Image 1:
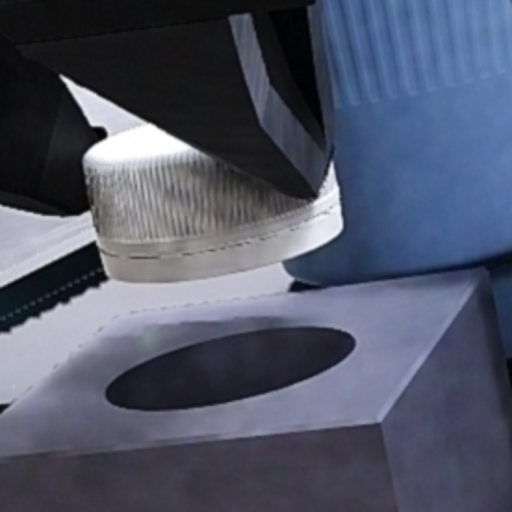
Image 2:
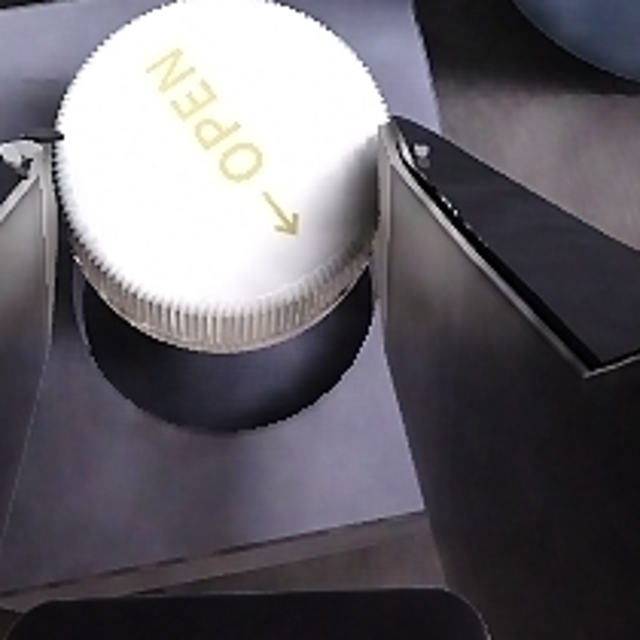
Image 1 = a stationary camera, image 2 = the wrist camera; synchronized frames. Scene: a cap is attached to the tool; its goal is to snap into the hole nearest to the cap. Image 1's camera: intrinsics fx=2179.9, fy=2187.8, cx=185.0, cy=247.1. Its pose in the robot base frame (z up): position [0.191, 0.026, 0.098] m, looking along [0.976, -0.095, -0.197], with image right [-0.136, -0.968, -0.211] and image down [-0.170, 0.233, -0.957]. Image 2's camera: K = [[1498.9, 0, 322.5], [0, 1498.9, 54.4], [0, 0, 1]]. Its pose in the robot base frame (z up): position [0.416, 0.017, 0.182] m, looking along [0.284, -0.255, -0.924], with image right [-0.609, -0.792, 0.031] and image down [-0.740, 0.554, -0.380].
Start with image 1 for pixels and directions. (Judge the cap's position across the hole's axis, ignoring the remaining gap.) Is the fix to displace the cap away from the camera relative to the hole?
No

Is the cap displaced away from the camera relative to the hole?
Yes

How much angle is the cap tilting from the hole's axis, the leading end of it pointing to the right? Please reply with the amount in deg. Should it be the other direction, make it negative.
-1
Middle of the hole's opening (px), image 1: (229, 366)
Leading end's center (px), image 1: (223, 248)
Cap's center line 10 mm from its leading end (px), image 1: (208, 170)
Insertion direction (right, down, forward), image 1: [0.21, 0.96, 0.20]
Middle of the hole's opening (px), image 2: (225, 276)
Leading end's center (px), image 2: (224, 197)
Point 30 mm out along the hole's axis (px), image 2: (215, 190)
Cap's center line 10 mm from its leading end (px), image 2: (224, 165)
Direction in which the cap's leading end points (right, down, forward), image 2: [-0.05, 0.38, 0.92]
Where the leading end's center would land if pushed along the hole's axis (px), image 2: (228, 236)
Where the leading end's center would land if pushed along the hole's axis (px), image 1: (247, 355)

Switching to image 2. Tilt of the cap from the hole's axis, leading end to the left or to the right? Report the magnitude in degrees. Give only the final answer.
1 degree left

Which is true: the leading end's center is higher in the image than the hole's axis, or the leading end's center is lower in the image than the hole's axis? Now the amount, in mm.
4.3 mm higher

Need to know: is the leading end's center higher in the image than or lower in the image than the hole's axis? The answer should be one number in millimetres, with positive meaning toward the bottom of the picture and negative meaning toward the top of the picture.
-4.3
